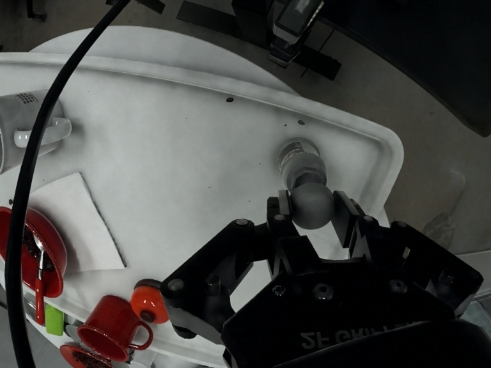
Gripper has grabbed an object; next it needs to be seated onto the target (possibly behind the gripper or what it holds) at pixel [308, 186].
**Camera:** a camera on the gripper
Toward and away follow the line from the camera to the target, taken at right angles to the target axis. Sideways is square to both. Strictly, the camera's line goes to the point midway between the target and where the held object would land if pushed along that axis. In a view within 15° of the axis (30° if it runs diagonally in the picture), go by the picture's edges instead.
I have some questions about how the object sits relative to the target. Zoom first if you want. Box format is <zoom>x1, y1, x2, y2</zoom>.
<zoom>260, 150, 370, 260</zoom>
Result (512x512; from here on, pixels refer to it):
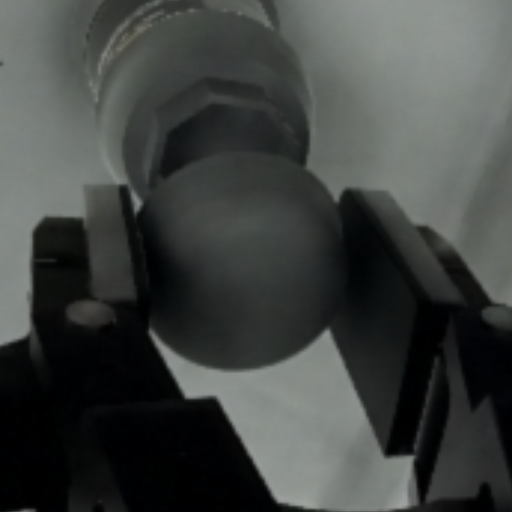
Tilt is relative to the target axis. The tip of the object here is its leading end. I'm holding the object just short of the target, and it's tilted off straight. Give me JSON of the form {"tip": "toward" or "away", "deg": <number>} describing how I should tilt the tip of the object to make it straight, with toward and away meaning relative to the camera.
{"tip": "away", "deg": 6}
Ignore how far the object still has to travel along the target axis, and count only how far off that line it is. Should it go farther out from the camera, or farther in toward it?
Farther in toward the camera, 2.5 mm.
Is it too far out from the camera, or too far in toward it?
Too far out from the camera, 2.5 mm.
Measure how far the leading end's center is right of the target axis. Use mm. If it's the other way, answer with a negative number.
-2.7
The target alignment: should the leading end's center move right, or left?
Right
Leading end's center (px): [235, 248]
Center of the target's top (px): [225, 167]
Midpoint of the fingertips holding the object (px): [227, 252]
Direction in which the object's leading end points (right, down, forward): [0.07, -0.48, 0.88]
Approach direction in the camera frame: [0.08, -0.38, 0.92]
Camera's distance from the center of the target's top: 18.8 cm
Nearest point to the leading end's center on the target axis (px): [248, 227]
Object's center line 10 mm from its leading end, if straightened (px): [247, 282]
